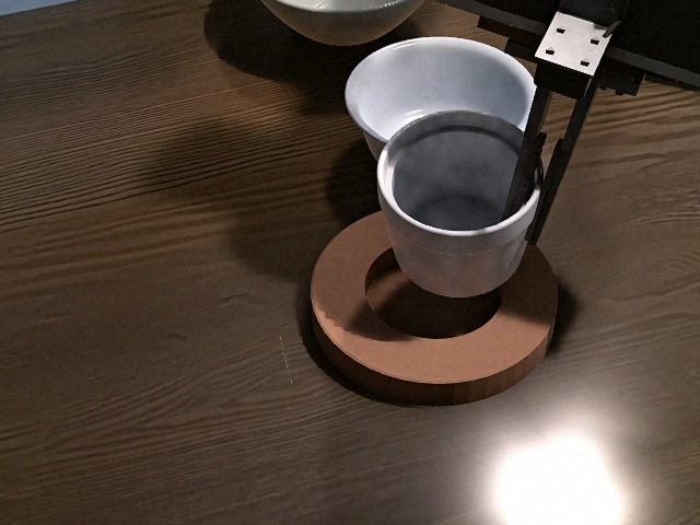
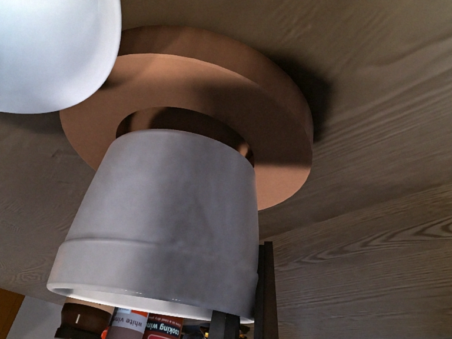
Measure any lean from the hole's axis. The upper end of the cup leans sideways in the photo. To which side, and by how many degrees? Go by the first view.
Left, 2°
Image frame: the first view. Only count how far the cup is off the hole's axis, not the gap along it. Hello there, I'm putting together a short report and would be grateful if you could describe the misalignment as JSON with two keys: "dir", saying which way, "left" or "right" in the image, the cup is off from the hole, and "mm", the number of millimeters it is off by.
{"dir": "right", "mm": 12.0}
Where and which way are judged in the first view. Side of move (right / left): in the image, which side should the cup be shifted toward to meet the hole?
Left
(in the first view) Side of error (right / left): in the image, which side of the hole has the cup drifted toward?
Right
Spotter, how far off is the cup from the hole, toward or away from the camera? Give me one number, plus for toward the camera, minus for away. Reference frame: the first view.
-14.1 mm
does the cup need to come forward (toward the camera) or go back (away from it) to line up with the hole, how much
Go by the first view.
forward, 14.1 mm
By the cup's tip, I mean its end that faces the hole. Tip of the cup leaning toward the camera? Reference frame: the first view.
No
